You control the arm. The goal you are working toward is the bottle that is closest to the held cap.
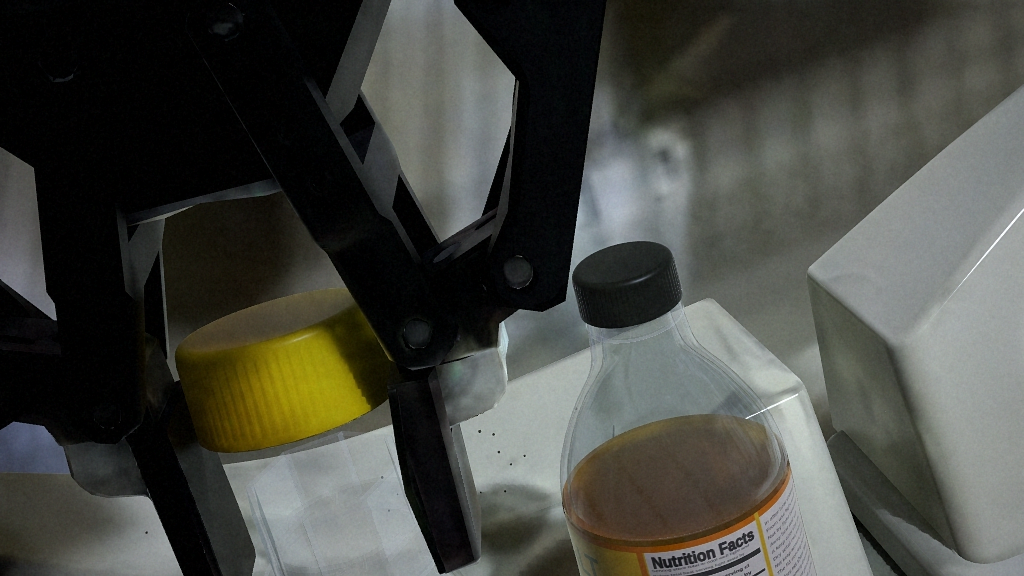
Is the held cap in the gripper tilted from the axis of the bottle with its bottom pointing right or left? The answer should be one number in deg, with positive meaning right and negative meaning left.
-2.3

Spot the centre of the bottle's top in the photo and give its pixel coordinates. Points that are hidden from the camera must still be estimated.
[323, 474]

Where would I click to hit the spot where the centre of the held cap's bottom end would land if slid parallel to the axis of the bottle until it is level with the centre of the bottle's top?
[324, 484]

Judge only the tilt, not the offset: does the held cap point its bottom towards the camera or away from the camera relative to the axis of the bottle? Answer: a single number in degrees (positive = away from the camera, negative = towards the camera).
-10.2

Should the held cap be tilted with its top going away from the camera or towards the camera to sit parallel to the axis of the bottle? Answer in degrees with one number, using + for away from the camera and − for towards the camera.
-10.2

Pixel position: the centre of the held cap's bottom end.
[299, 411]

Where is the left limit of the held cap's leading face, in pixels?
[199, 443]

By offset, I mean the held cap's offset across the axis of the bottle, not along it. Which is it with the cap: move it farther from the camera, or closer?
Move it farther from the camera, 3.7 mm.

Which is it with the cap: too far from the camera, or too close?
Too close to the camera, 3.7 mm.

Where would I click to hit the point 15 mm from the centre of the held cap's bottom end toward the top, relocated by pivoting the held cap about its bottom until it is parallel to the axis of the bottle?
[272, 334]

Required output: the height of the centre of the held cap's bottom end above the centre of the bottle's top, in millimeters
14.6 mm

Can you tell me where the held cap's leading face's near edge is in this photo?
[309, 438]
